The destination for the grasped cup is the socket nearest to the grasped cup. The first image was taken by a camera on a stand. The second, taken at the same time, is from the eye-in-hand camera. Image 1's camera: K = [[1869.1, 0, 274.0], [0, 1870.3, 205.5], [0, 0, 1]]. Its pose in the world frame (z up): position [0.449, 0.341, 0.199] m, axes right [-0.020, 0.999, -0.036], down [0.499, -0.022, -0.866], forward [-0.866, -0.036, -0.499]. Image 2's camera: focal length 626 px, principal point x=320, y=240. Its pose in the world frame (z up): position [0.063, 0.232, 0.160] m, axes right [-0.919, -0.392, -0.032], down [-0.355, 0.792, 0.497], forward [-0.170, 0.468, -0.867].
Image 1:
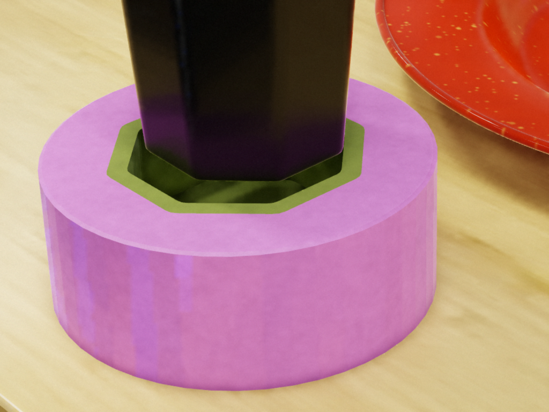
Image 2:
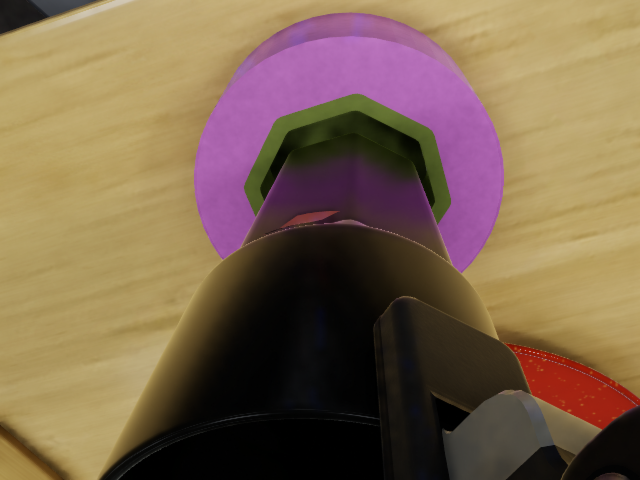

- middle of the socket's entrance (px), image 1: x=237, y=150
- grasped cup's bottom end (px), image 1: x=247, y=132
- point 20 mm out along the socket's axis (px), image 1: x=233, y=80
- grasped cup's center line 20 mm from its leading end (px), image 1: x=244, y=63
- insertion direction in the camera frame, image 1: [0.04, 0.87, 0.50]
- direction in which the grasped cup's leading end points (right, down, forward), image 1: [0.03, 0.85, 0.53]
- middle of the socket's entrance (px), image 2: x=347, y=195
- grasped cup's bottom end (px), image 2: x=346, y=209
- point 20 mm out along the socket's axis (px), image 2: x=348, y=223
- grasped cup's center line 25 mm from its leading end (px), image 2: x=344, y=247
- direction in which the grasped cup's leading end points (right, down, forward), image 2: [0.07, -0.49, 0.87]
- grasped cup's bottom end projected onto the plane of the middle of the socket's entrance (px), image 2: x=346, y=202
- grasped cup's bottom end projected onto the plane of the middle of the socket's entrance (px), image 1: x=247, y=148
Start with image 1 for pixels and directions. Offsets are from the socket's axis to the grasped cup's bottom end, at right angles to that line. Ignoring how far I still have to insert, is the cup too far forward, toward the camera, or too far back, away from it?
It's too far back.
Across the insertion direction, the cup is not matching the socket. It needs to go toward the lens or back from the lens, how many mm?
Toward the lens, 0.6 mm.
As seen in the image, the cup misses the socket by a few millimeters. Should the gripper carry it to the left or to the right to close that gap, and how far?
To the left, 2.7 mm
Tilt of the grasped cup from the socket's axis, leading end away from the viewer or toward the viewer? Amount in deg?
2.0° away
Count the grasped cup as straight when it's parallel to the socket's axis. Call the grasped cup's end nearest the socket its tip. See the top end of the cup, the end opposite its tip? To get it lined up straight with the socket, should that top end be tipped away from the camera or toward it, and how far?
Away from the camera, 2.0 degrees.
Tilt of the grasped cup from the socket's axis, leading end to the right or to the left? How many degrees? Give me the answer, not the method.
0.5° left
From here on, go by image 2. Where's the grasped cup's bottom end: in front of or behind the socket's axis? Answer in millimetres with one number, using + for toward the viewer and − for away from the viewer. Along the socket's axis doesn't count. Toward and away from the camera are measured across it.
-2.7
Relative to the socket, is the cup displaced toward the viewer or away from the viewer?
Away from the viewer
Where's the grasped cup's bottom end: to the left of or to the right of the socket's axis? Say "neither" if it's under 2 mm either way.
neither
